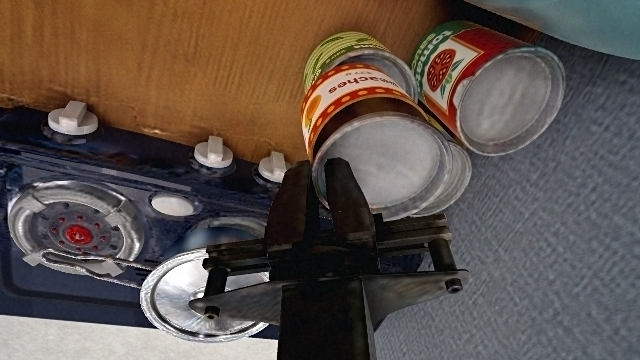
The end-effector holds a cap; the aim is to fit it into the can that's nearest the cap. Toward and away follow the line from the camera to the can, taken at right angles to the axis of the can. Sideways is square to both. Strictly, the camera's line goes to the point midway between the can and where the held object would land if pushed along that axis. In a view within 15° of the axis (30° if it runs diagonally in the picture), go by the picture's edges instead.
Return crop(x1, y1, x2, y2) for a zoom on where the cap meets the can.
crop(220, 20, 470, 270)
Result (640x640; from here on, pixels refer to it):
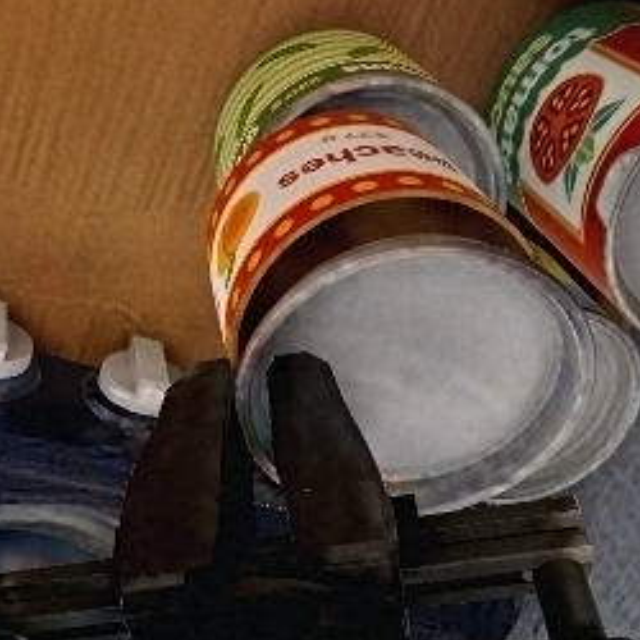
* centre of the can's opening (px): [391, 345]
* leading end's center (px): [407, 368]
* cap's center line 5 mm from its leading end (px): [411, 385]
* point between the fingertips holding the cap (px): [258, 402]
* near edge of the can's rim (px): [323, 217]
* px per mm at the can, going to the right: 5.0
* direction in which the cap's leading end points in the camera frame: [-0.04, -0.66, 0.75]
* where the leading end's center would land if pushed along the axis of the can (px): [394, 345]
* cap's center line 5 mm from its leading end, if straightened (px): [414, 381]
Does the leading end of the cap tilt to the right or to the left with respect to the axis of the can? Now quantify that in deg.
right, 9 deg
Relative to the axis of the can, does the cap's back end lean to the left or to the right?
left
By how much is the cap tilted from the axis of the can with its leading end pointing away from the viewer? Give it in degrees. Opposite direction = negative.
-5
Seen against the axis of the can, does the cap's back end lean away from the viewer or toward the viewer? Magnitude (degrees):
away, 5 deg
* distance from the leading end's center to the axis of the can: 0.6 mm
